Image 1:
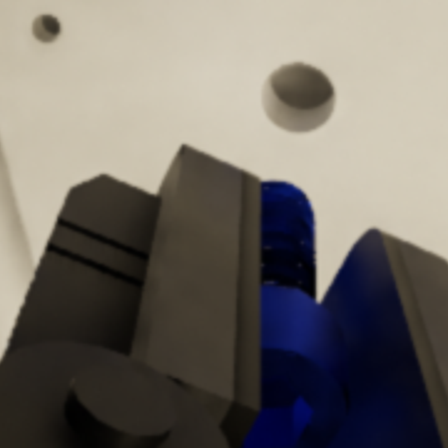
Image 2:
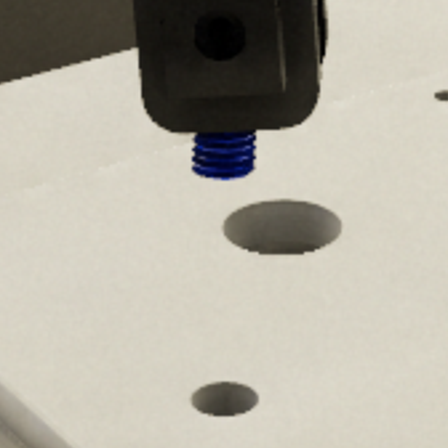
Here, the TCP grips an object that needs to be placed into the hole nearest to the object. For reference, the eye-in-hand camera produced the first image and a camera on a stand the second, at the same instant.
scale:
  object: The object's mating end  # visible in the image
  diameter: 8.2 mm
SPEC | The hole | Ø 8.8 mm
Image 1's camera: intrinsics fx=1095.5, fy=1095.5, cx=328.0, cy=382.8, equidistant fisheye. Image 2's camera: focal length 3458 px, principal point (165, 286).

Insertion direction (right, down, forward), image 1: [0.07, -0.55, 0.84]
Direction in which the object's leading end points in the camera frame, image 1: [-0.02, -0.63, 0.77]
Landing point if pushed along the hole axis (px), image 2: (228, 395)
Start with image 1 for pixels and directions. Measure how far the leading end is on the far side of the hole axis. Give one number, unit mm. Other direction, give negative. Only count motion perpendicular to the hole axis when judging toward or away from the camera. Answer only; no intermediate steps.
0.6
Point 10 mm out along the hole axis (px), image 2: (223, 333)
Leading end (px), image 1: (271, 217)
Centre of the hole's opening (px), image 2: (224, 398)
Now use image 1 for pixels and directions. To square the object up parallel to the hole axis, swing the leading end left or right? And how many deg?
6° right
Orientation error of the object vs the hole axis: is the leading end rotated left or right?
Left
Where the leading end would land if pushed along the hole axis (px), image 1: (302, 104)
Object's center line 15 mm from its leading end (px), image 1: (267, 309)
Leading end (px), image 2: (223, 169)
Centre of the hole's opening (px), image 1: (297, 98)
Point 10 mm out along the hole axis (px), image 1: (289, 125)
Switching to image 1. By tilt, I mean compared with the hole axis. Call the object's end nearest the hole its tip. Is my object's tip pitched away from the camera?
No.
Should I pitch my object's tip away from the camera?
Yes.
